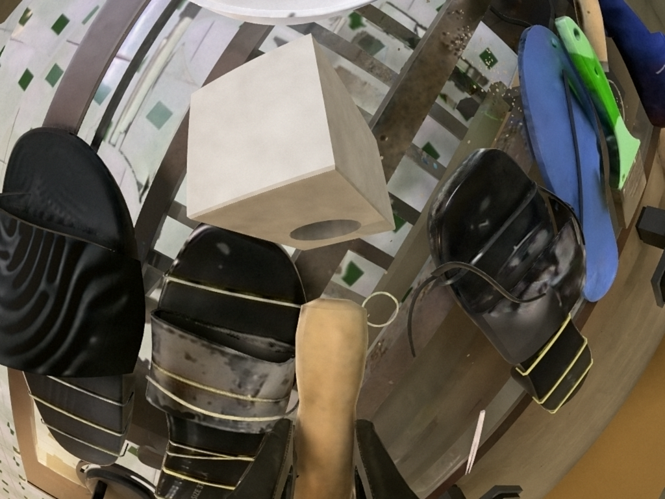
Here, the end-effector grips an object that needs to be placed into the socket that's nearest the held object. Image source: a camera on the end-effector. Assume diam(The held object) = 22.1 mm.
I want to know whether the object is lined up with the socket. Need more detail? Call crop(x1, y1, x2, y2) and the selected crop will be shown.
crop(200, 119, 580, 499)
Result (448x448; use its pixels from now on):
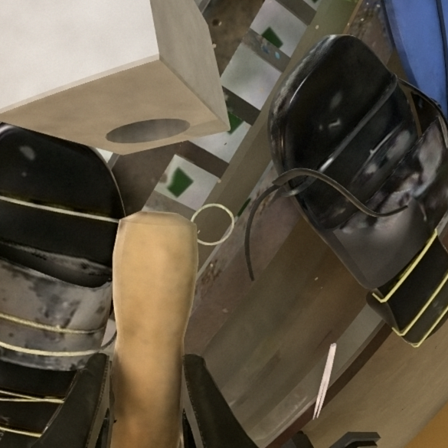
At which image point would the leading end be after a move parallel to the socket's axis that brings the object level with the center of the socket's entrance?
(146, 128)
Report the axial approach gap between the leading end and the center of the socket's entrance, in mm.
23 mm
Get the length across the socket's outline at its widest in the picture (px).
86 px
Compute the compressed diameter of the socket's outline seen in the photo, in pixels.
21 px
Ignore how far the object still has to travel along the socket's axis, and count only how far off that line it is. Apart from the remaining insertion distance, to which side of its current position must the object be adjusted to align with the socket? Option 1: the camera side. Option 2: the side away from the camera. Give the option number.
2
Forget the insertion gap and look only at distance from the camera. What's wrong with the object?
Too close to the camera.
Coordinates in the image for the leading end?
(158, 212)
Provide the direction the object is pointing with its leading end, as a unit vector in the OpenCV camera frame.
[0.06, -0.99, 0.10]
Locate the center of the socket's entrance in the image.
(148, 132)
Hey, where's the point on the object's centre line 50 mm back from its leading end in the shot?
(147, 385)
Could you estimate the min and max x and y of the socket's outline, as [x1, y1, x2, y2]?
[105, 118, 190, 143]
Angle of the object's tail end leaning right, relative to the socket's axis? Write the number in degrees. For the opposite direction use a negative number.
-12
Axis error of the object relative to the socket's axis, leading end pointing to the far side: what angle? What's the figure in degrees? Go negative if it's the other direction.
-5
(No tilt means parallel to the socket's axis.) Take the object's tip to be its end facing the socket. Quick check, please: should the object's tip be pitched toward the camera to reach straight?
No
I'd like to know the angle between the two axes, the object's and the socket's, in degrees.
13°
